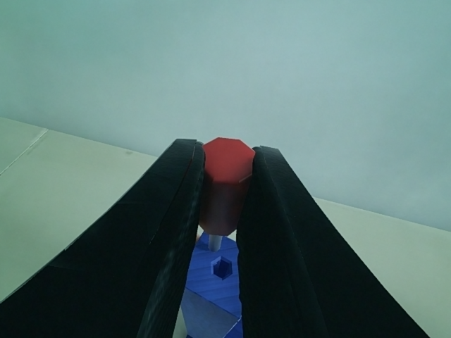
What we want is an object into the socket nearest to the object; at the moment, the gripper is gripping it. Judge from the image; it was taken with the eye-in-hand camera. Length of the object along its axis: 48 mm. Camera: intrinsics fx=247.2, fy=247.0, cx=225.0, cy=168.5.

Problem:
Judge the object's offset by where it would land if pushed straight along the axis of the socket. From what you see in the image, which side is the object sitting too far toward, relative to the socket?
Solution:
The left

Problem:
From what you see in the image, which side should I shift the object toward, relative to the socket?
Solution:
The right

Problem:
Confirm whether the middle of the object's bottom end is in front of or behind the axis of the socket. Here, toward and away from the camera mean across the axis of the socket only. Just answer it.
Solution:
behind

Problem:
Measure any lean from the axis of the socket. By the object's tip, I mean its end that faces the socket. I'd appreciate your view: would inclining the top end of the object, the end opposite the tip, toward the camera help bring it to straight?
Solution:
Yes

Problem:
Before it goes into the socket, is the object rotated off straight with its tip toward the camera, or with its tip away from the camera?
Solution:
It's rotated with its tip toward the camera.

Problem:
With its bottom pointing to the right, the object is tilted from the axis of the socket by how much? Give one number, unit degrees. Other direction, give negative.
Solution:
0
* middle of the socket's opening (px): (221, 267)
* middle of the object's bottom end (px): (213, 249)
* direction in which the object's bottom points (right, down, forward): [-0.10, 0.64, 0.76]
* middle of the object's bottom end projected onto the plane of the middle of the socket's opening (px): (213, 250)
